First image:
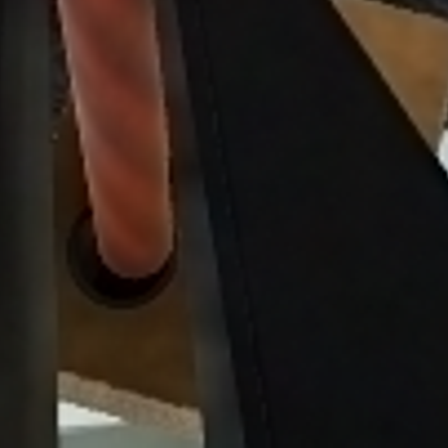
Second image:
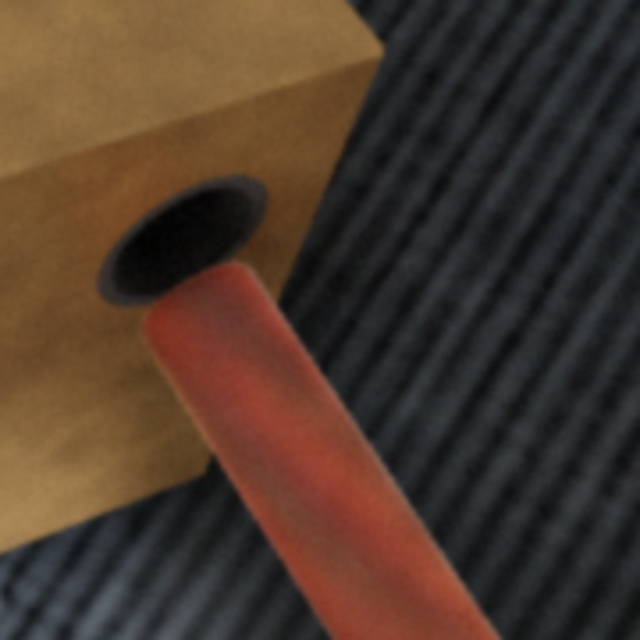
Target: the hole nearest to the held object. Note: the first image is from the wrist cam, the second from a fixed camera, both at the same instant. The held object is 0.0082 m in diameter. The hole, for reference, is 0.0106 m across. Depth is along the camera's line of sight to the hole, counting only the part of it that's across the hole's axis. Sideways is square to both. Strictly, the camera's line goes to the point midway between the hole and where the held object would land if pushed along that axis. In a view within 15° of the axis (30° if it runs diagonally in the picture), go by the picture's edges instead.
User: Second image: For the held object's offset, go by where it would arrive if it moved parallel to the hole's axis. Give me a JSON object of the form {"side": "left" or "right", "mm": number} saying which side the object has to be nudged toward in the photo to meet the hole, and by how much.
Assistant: {"side": "right", "mm": 1.5}
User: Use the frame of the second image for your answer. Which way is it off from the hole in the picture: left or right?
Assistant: Left
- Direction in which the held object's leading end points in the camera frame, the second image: [-0.44, -0.78, 0.45]
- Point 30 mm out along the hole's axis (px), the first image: (113, 205)
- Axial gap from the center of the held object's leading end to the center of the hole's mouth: 3.6 mm
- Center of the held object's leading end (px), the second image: (192, 298)
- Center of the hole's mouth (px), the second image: (183, 242)
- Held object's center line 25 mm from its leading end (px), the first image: (127, 172)
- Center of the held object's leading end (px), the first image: (135, 241)
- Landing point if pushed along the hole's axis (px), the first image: (136, 246)
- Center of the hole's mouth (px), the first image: (122, 250)
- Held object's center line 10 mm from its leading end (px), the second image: (277, 428)
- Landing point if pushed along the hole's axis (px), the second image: (163, 256)
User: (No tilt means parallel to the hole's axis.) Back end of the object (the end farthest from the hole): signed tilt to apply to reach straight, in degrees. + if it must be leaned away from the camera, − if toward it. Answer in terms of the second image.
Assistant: -7°
